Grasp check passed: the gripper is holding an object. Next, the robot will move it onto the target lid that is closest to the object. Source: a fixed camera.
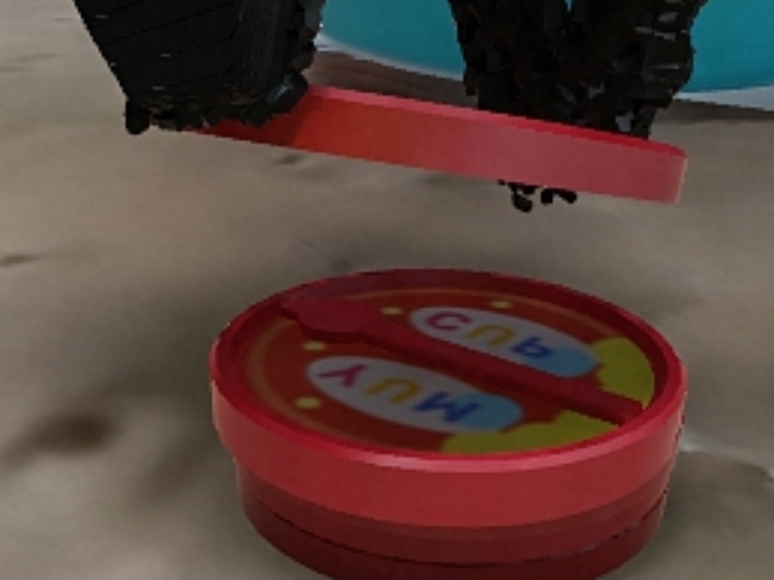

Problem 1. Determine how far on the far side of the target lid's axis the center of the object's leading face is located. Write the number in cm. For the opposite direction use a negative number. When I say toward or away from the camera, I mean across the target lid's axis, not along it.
-0.43
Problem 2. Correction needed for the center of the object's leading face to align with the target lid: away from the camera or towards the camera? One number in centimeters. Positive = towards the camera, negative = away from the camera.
-0.43
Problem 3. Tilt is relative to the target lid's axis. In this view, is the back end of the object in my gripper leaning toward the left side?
No
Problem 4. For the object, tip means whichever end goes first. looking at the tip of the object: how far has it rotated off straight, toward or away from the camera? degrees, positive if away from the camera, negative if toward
-14.1°
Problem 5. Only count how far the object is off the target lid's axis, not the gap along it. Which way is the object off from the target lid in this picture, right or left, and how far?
Left, 4.9 mm
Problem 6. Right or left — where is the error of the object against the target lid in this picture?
Left
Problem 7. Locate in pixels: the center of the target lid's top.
(448, 348)
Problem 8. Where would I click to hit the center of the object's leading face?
(406, 160)
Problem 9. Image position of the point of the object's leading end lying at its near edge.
(407, 166)
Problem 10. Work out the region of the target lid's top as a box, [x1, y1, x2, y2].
[210, 266, 688, 465]
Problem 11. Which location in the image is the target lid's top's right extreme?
(687, 358)
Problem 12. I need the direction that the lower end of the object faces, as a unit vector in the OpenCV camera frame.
[-0.14, 0.92, 0.36]
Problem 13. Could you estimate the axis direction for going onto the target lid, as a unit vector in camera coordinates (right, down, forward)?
[-0.03, 0.82, 0.58]
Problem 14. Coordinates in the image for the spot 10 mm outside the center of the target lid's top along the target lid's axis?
(453, 255)
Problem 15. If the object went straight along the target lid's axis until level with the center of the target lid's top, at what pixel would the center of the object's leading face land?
(400, 363)
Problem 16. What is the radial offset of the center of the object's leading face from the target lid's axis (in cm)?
0.65 cm
